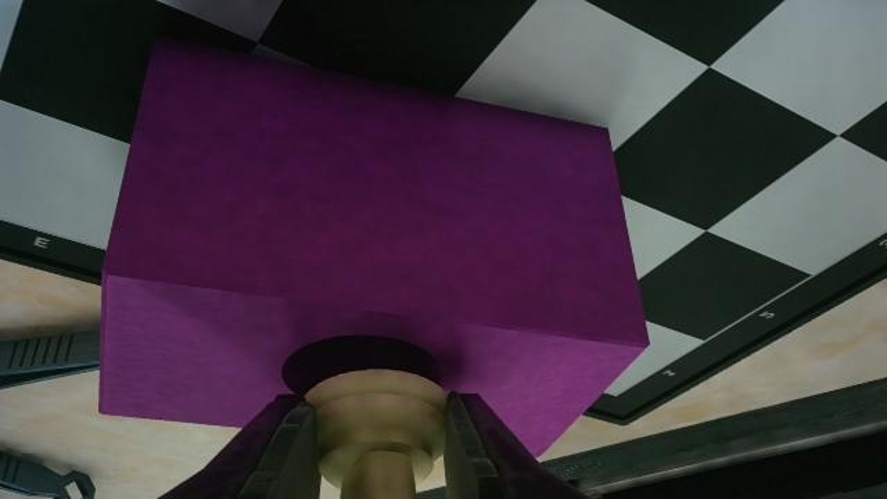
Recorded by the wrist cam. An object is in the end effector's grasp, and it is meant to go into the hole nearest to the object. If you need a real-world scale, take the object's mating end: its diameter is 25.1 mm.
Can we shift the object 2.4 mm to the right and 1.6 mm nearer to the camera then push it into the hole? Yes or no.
No. That move goes the wrong way. Swing the object's rear end 3° further from the camera, pivoting on its leading end. Move the object 2.4 mm to the left and 1.6 mm nearer to the camera. Then slide it straight in.
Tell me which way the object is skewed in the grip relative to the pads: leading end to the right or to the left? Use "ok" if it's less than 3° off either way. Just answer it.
ok
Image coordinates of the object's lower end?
(376, 407)
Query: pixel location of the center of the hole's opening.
(362, 375)
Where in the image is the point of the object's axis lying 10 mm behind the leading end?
(376, 463)
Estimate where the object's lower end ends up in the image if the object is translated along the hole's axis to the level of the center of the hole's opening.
(376, 380)
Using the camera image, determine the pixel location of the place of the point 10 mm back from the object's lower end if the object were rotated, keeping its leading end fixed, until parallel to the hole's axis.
(375, 465)
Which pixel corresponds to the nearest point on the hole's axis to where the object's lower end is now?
(361, 402)
